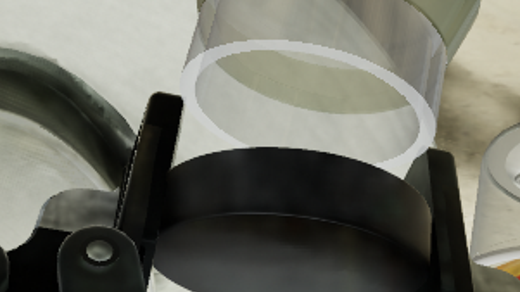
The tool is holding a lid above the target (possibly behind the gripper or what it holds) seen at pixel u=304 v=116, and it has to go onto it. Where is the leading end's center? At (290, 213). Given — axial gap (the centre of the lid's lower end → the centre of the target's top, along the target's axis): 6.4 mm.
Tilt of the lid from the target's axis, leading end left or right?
left
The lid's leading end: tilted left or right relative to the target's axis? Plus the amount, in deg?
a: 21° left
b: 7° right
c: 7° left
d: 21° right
c
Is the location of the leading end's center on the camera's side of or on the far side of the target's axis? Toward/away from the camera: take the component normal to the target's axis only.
far side
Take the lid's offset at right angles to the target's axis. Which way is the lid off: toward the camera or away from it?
Away from the camera, 25.7 mm.
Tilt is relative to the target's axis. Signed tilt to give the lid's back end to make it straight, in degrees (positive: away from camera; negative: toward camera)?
+3°
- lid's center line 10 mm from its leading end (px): (285, 264)
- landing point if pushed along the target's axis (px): (298, 181)
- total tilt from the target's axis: 8°
